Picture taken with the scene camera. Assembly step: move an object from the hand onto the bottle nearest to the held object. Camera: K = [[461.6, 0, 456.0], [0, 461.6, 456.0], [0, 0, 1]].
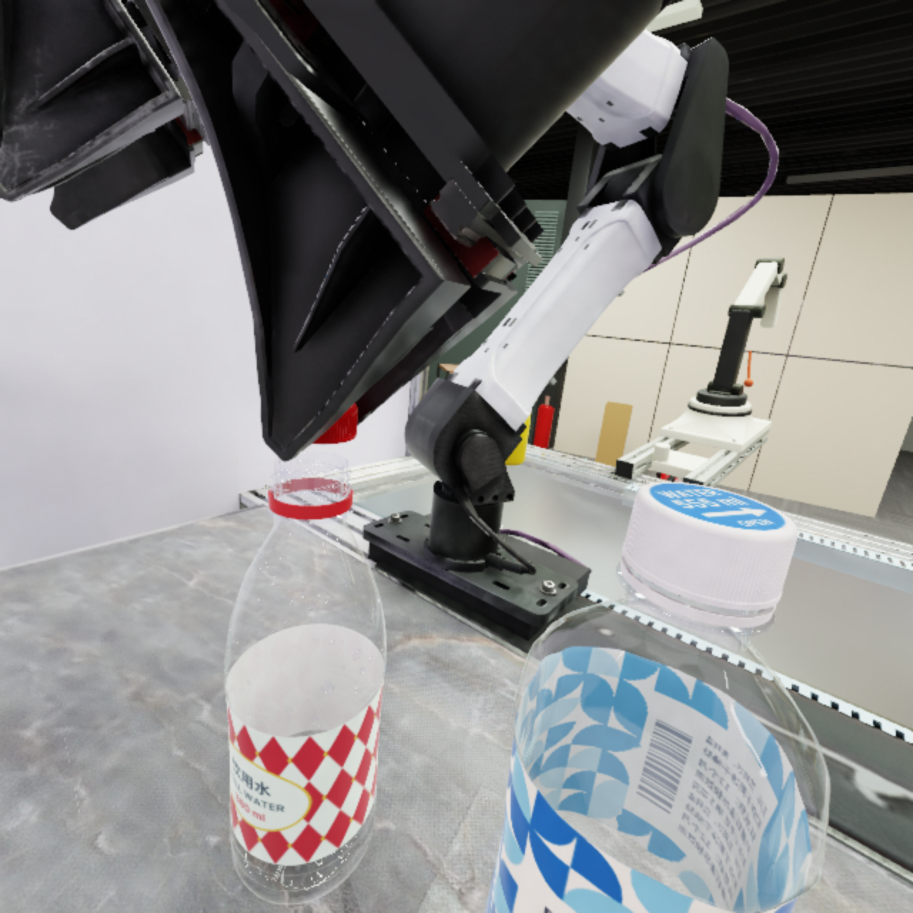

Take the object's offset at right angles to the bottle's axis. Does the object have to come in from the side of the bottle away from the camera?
Yes
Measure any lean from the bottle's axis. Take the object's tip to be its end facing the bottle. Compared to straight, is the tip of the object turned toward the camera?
No
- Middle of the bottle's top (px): [312, 461]
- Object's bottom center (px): [315, 431]
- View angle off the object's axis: 73°
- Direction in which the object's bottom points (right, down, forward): [-0.15, 0.94, 0.31]
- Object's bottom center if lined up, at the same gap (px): [312, 437]
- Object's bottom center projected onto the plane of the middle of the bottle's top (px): [315, 454]
